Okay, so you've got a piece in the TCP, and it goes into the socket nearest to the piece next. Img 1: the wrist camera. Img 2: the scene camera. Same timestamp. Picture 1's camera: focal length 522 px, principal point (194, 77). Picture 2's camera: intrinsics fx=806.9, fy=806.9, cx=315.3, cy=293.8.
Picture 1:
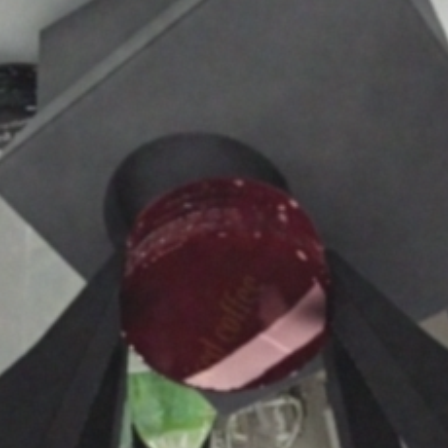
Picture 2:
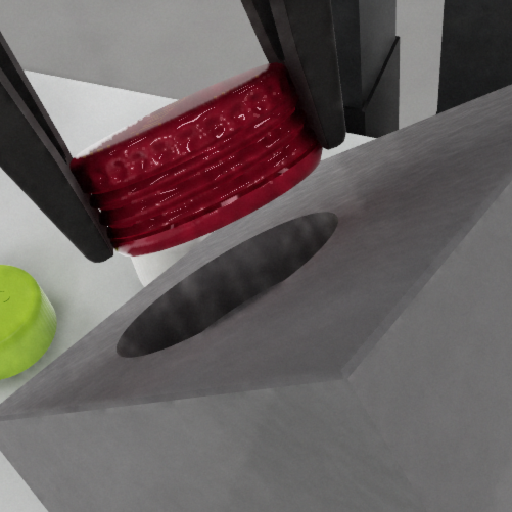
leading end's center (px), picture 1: (222, 252)
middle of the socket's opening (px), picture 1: (198, 219)
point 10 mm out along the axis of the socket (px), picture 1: (193, 248)
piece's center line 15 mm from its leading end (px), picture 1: (226, 311)
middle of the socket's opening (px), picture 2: (226, 280)
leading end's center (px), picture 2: (221, 203)
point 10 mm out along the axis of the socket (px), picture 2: (194, 230)
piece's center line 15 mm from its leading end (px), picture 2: (180, 120)
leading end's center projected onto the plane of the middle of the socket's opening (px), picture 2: (256, 260)
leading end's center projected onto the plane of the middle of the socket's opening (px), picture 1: (225, 218)
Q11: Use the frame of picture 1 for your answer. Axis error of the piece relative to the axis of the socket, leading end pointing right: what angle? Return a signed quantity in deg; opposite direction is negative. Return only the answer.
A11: -5
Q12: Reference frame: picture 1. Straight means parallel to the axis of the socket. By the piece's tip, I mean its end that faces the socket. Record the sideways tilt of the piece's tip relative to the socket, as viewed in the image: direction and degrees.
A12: Left, 5°
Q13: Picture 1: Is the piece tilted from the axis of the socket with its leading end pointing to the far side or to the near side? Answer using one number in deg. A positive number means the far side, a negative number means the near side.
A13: -2
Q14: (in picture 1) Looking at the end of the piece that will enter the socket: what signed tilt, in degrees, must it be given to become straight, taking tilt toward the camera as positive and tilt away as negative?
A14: -2°
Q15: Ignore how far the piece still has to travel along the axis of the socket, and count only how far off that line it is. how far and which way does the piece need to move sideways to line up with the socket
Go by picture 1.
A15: 6 mm left
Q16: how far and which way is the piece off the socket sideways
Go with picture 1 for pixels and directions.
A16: 6 mm right
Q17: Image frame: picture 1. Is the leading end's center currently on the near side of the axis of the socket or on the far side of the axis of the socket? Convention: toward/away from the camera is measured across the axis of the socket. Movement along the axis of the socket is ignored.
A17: near side
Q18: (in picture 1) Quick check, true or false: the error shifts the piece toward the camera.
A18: True
